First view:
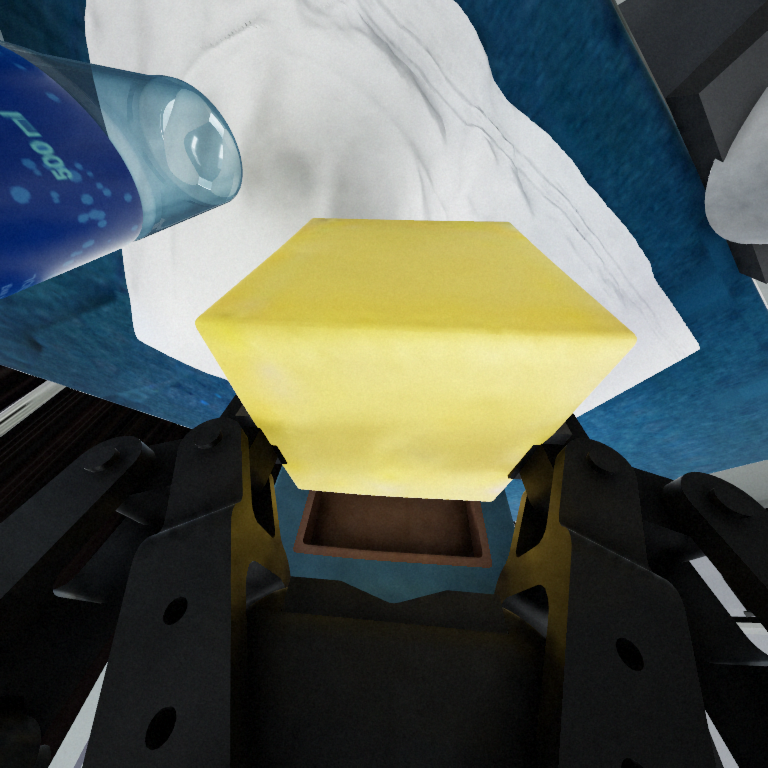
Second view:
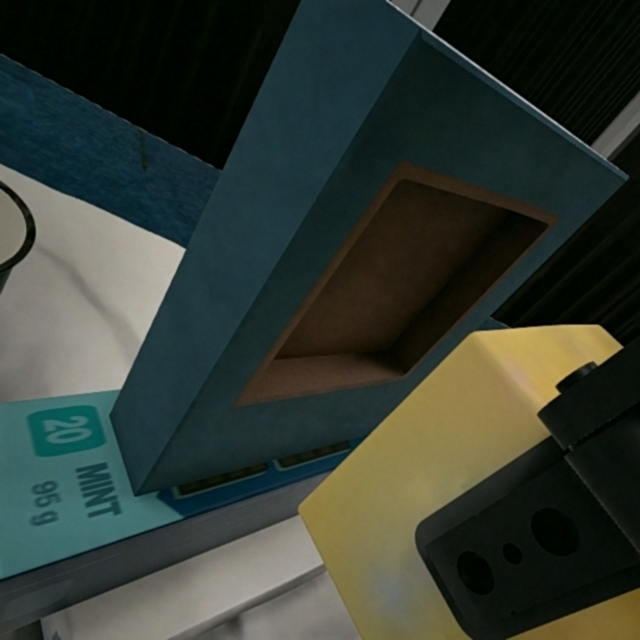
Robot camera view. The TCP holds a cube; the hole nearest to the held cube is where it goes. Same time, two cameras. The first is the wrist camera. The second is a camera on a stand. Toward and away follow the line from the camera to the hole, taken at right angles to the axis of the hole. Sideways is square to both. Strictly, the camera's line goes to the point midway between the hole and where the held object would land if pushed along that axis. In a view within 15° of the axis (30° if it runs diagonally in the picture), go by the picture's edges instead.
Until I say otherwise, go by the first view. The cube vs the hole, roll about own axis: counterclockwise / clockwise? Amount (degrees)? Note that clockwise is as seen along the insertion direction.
0°
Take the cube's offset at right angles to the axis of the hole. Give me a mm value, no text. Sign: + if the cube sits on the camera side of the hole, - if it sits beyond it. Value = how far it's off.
-8
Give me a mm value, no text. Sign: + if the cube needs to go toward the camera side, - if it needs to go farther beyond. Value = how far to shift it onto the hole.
8
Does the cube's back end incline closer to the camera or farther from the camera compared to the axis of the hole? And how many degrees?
0°
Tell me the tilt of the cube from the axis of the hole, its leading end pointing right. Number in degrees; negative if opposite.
0
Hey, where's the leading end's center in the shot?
(396, 418)
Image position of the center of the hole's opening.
(394, 466)
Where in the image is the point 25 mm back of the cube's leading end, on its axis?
(399, 379)
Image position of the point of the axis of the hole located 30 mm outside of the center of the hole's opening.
(396, 434)
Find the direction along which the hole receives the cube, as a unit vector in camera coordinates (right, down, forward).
[0.01, 0.71, 0.71]
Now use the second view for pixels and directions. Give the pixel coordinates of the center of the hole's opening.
(404, 308)
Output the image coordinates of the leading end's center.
(452, 410)
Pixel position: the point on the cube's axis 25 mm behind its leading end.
(514, 493)
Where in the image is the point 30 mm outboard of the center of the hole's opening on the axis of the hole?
(467, 389)
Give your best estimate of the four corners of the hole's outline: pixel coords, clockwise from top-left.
(403, 173), (551, 223), (404, 375), (243, 399)
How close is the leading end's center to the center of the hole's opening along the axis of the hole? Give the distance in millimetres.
31 mm
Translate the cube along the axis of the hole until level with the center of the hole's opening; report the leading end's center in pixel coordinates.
(389, 325)
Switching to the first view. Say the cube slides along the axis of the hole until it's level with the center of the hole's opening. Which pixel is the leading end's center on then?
(395, 453)
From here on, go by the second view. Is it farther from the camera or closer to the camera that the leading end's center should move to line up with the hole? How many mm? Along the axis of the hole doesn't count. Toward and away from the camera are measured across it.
4 mm closer
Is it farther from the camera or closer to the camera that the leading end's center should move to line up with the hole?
closer
